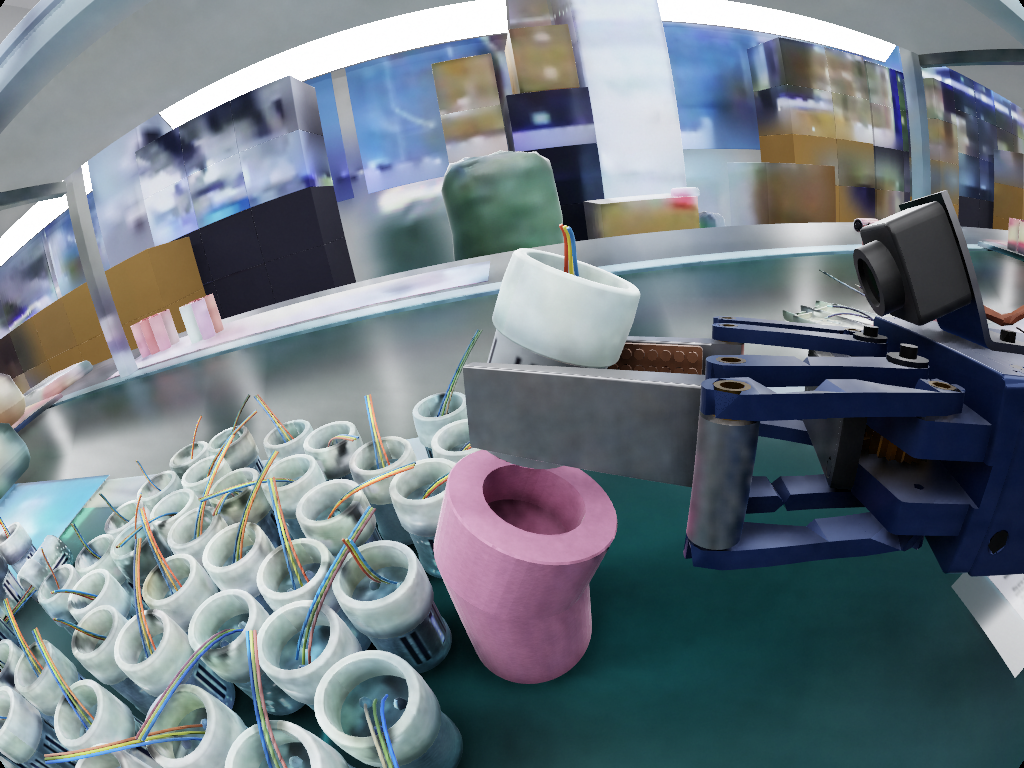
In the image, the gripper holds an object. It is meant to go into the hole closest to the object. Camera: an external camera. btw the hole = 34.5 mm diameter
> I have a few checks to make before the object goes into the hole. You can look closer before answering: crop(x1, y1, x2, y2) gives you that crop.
crop(260, 190, 740, 670)
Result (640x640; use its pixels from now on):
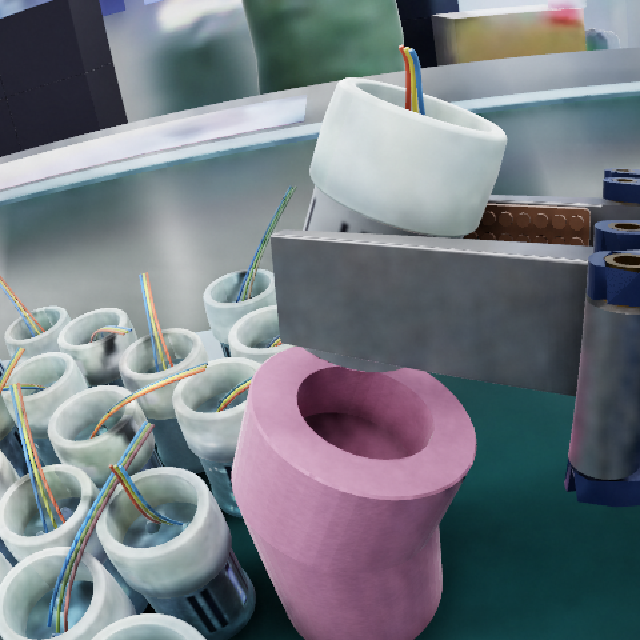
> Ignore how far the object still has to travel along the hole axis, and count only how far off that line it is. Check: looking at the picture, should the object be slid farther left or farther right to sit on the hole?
Farther right
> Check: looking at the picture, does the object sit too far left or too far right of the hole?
Too far left
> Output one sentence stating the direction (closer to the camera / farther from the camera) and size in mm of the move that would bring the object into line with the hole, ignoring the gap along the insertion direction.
Move it 1.1 mm closer to the camera.
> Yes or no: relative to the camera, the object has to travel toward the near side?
Yes
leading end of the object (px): [349, 327]
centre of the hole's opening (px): [366, 409]
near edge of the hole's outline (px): [353, 454]
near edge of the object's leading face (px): [333, 366]
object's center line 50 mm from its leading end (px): [421, 115]
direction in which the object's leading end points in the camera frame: [-0.27, 0.87, 0.42]
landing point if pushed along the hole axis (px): [328, 393]
